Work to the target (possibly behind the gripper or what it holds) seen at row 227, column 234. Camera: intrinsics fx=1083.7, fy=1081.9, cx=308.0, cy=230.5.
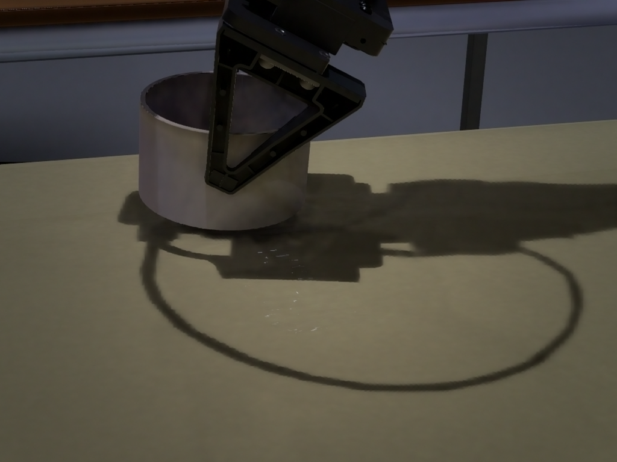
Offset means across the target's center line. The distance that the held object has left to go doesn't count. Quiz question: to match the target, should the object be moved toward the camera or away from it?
Toward it
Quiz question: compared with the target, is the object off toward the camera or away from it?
Away from it
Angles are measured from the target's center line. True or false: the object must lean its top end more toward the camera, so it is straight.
False
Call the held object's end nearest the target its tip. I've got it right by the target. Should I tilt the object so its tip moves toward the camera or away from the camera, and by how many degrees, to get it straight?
Tip toward the camera, 3°
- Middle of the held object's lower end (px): [222, 191]
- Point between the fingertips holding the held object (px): [223, 146]
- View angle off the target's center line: 65°
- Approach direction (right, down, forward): [-0.03, 0.91, 0.42]
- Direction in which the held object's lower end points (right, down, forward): [-0.08, 0.88, 0.46]
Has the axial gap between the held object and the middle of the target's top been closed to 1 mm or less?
No
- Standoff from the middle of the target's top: 18.3 mm
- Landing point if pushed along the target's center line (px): [222, 225]
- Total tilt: 5°
